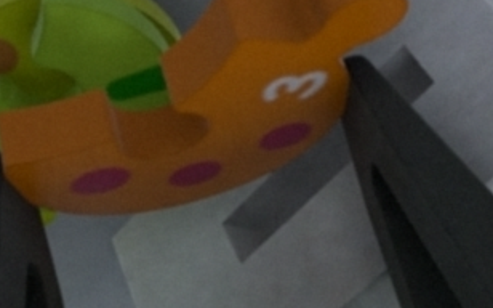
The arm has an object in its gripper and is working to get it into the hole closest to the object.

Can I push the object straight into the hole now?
Not yet. Tilt the object's tail end 3° toward the top of the picture and 6° to the far side, pivoting on its leading end. Roll it 14° counterclockwise, as seen from its tail end. Then guide it straight in.

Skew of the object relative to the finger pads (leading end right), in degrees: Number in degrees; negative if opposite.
36

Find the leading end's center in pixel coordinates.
(276, 144)

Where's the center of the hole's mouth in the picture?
(319, 158)

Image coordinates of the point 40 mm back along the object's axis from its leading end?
(99, 94)

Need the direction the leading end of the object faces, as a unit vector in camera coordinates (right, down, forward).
[0.54, 0.17, 0.82]

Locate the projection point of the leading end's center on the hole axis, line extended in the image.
(278, 142)

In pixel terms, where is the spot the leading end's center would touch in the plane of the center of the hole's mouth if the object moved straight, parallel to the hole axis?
(318, 160)

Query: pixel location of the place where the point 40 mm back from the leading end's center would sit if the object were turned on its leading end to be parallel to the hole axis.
(85, 69)
